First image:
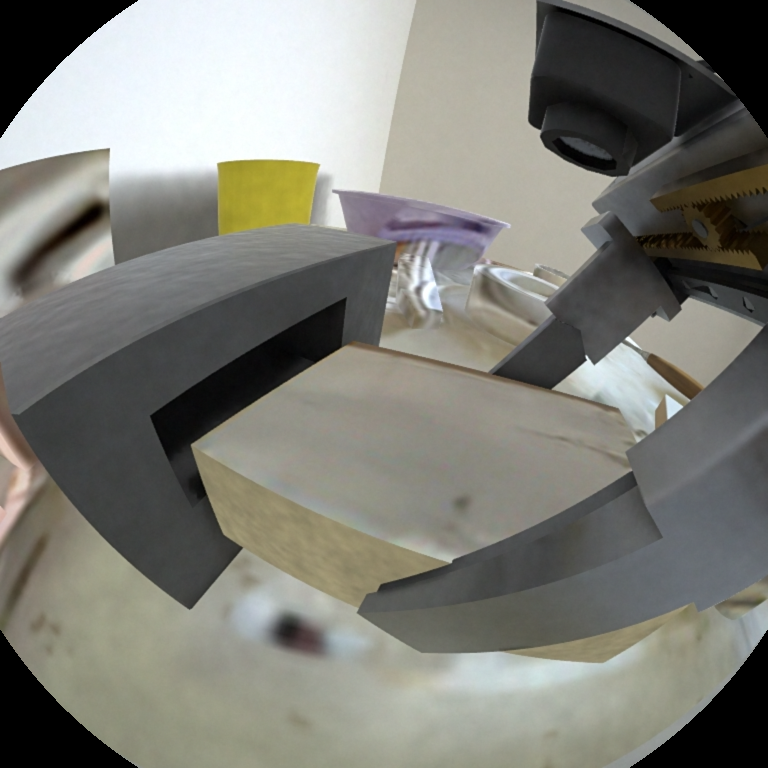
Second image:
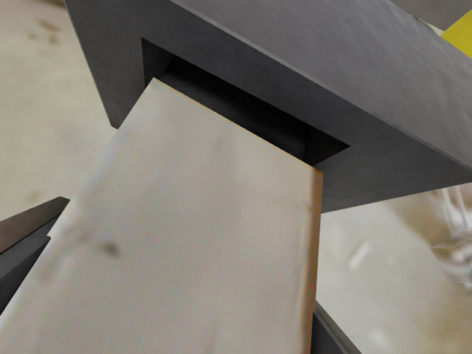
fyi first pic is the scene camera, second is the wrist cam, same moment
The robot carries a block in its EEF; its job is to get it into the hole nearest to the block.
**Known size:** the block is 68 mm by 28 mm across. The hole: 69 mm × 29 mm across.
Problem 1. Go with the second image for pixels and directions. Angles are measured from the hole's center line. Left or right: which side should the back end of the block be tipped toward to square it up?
Left
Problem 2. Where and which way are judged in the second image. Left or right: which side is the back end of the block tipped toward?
Right
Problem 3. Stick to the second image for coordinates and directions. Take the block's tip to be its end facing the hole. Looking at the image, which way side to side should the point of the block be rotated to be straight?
Right
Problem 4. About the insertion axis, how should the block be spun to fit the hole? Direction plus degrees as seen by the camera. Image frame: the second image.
CCW 6°
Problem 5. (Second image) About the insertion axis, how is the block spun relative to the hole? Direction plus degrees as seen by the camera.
CW 6°
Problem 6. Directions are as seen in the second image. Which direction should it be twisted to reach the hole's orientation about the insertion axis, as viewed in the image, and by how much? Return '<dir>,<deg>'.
counterclockwise,6
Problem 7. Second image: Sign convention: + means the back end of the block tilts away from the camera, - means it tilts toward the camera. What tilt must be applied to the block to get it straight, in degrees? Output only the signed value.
+7
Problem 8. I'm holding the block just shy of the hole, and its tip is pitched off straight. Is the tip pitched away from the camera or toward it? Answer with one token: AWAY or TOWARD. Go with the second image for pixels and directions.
AWAY
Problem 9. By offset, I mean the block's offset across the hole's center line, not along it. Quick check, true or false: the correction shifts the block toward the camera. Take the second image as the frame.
True
